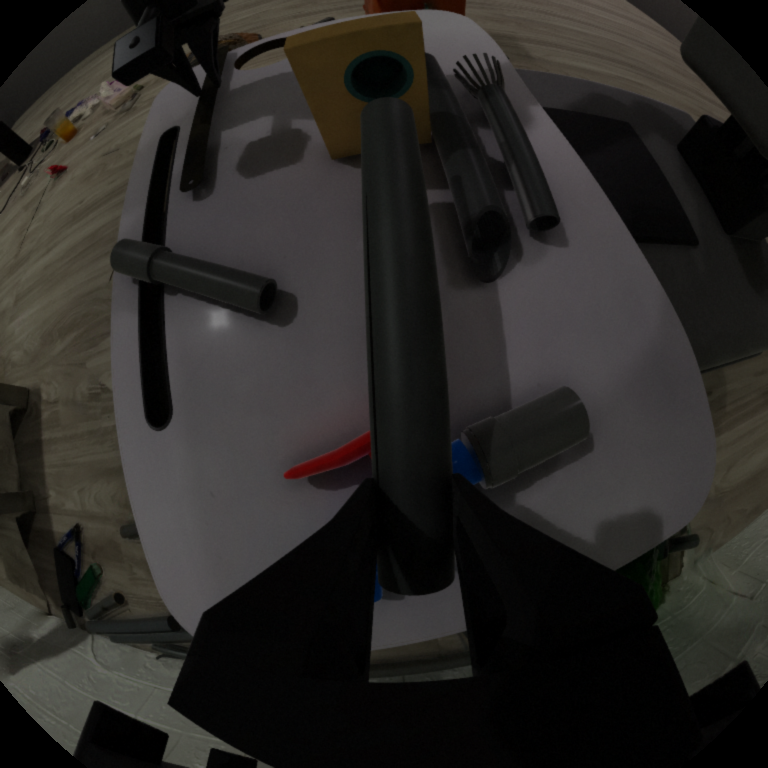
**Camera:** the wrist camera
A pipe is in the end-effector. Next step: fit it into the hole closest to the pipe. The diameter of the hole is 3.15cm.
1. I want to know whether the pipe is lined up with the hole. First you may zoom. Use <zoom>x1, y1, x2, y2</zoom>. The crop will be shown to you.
<zoom>300, 30, 550, 280</zoom>
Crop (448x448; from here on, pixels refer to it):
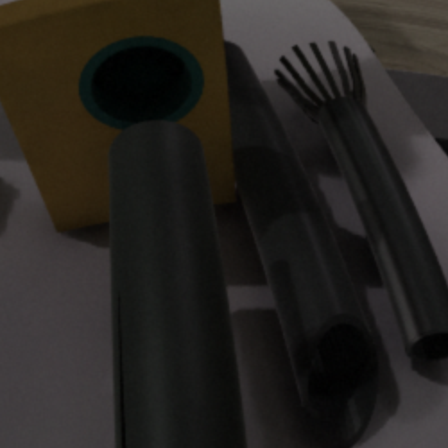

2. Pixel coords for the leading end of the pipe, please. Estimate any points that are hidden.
(156, 155)

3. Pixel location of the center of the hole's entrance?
(141, 85)

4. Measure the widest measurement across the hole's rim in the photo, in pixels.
101

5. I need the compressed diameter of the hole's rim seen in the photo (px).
76

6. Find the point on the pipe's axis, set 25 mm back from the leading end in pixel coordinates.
(161, 207)

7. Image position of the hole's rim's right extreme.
(191, 78)

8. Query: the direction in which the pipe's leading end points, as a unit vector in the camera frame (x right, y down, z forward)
[-0.05, -0.99, 0.13]

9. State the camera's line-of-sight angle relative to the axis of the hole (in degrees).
30

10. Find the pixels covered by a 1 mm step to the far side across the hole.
2.4

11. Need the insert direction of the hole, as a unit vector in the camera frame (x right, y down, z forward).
[-0.11, -0.98, 0.14]

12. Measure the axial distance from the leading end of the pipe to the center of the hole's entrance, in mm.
32.4

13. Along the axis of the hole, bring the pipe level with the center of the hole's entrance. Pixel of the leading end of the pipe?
(144, 103)

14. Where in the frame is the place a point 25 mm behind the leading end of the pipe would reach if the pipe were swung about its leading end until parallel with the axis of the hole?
(166, 206)

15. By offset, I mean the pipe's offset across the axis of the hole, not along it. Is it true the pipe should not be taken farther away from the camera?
Yes

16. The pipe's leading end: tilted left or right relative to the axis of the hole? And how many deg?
3° right

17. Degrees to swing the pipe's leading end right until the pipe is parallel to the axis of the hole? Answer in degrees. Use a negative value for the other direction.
-3
